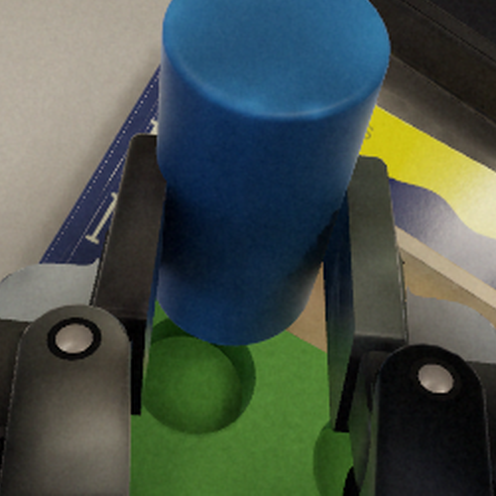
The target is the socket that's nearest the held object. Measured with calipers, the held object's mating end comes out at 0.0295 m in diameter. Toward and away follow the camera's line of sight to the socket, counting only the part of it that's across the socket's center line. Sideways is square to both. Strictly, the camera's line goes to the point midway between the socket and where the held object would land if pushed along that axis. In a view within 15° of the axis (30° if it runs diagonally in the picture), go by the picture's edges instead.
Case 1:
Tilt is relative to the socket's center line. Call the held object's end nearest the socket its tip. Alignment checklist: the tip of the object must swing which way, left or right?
left

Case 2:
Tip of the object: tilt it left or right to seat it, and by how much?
Left by 8.3°

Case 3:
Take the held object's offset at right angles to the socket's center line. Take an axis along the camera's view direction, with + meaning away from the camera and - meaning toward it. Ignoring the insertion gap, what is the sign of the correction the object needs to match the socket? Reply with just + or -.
+
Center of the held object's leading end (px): (232, 272)
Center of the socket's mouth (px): (195, 371)
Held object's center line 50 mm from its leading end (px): (267, 79)
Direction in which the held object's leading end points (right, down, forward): [-0.12, 0.64, 0.76]
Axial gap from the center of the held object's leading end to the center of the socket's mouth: 0.0608 m
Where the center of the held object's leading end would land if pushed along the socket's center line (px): (170, 398)
